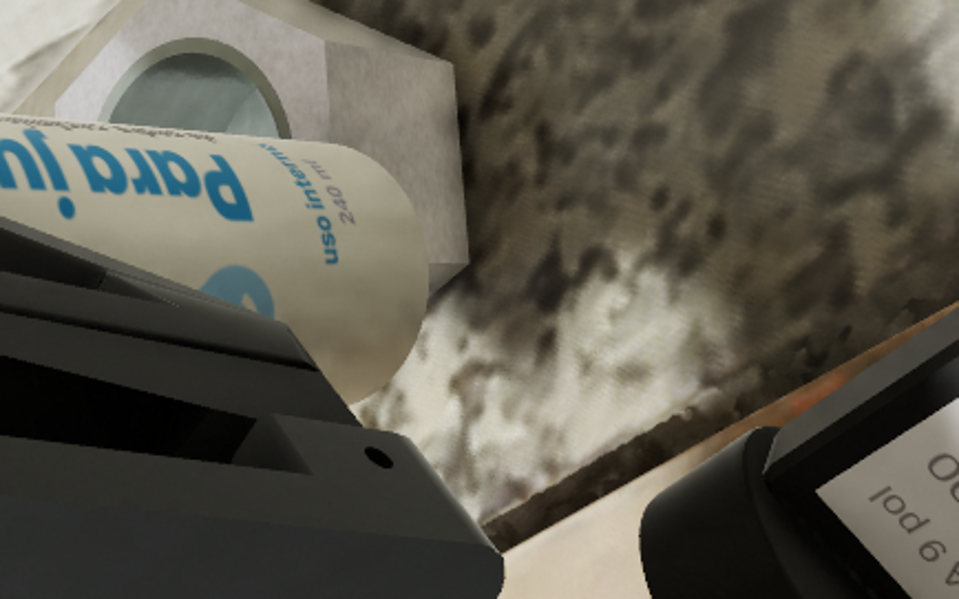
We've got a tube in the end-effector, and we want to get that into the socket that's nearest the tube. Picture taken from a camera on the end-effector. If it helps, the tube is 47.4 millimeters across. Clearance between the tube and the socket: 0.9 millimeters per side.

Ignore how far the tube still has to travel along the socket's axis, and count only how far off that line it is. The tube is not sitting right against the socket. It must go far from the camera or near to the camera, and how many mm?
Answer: Far from the camera, by 42.7 mm.
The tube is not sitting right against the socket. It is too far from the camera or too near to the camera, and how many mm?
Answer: Too near to the camera, by 42.7 mm.
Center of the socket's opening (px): (185, 176)
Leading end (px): (316, 276)
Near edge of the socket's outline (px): (282, 178)
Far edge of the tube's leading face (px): (214, 270)
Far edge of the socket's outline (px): (97, 175)
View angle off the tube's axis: 37°
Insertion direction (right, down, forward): [0.63, -0.01, 0.78]
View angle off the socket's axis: 42°
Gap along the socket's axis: 12.3 mm
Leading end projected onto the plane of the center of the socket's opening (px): (356, 276)
